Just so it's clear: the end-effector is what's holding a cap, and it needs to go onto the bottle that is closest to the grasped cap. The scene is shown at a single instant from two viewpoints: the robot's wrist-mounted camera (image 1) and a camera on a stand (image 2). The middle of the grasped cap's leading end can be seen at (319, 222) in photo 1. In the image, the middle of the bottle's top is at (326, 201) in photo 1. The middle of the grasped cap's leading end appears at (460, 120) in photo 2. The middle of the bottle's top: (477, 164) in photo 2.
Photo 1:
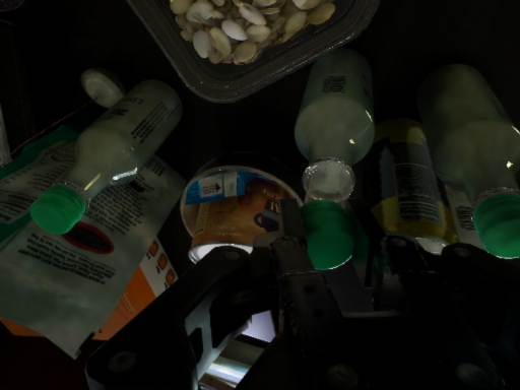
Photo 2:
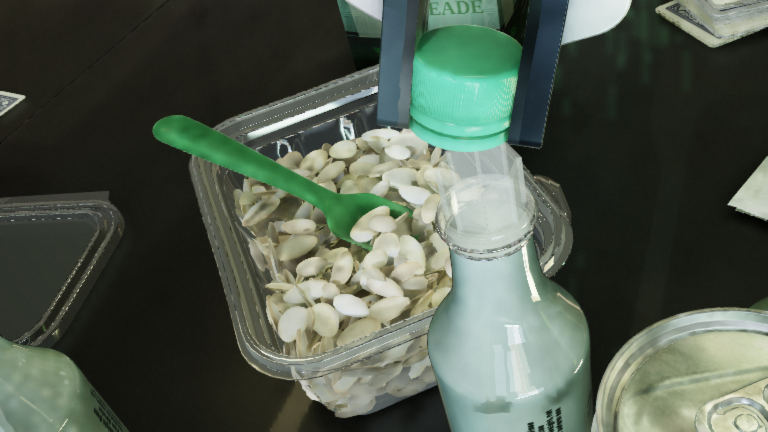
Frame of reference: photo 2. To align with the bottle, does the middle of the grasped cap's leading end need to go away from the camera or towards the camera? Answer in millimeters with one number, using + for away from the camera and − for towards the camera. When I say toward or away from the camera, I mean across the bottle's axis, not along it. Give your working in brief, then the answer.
Photo 2: leading end at (460, 120), bottle at (477, 164)
Photo 1: leading end at (319, 222), bottle at (326, 201)
Let g be the gap along the axis, d the offset away from photo 2's camera, and s the offset to the right in photo 2
s ≈ -2.1 mm
In photo 2 it looks 10.7 mm out along the axis: 0.78 g + 0.62 d = 10.7
In photo 1 it looks 9.5 mm out along the axis: 0.62 g - 0.77 d - 0.17 s = 9.5
Solving: g = 14.1 mm, d = -0.5 mm
So: 0.5

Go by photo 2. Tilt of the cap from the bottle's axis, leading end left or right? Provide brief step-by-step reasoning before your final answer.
Leading end at (460, 120)
10 mm back along its center line: (465, 82)
If it were straight, that would be at (454, 83)
The difference has a component of 10.7 px right
At about 4.56 px/mm, that's 10.7 / 4.56 = 2.3 mm
Its tail end leans asin(2.3 / 10) = 13° that way, so its leading end points left
So: left

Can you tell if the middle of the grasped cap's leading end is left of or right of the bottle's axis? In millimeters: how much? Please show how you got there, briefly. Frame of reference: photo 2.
Leading end at (460, 120), bottle at (477, 164)
Gap along the axis ≈ 14.1 mm
Pushed straight on, it lands at (469, 167)
Its miss has a component of 8.8 px left
Scale that way ≈ 4.16 px/mm
Offset = 8.8 / 4.16 = 2.1 mm
So: 2.1 mm left
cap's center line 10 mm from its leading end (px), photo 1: (322, 236)
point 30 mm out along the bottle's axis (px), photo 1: (321, 246)
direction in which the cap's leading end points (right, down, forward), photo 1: [-0.03, -0.56, 0.83]
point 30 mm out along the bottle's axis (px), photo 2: (459, 57)
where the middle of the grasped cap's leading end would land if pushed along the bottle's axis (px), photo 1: (321, 202)

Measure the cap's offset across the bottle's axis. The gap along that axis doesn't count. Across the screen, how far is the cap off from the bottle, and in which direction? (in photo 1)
2.0 mm to the left
